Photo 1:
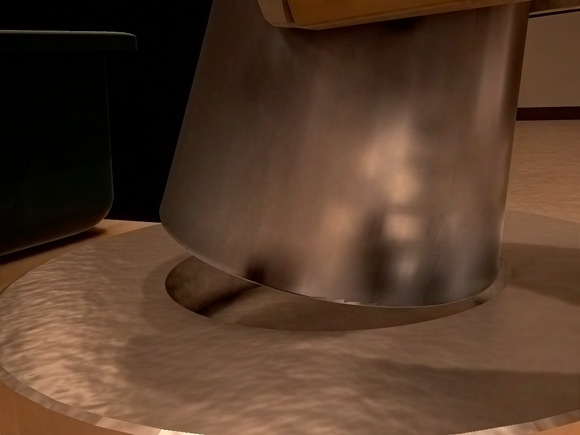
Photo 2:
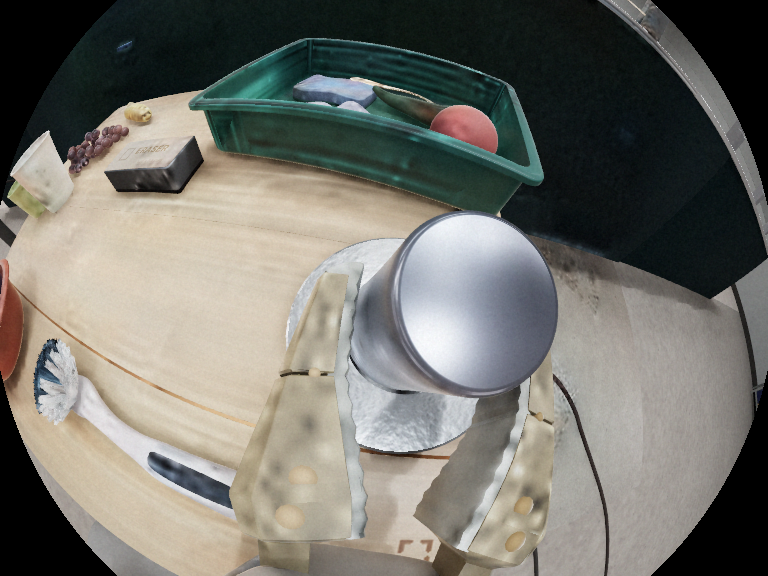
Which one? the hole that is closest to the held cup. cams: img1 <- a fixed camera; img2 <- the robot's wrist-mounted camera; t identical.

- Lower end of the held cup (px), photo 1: (328, 231)
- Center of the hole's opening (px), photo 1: (335, 266)
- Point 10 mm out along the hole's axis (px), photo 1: (333, 224)
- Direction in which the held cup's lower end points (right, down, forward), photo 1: [-0.16, 0.94, 0.31]
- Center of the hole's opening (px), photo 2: (405, 334)
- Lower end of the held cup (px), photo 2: (407, 328)
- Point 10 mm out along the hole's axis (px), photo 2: (408, 329)
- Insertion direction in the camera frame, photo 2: [-0.15, 0.43, 0.89]
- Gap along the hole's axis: 8.4 mm
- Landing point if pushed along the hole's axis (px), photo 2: (404, 332)
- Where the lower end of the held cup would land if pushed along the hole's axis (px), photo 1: (329, 267)
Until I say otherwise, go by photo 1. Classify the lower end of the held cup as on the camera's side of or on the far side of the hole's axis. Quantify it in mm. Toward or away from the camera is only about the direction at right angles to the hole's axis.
Camera's side, 0.3 mm
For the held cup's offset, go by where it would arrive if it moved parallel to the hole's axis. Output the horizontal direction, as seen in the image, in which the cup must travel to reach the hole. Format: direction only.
right
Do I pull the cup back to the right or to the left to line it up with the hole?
right
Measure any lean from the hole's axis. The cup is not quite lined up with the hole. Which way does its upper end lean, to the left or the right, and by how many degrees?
To the right, 12°
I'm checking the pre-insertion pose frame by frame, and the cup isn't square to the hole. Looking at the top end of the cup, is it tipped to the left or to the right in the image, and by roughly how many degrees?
To the right, about 12°
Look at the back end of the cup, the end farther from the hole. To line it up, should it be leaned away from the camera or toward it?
Away
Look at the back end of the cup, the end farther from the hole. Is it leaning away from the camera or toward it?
Toward it
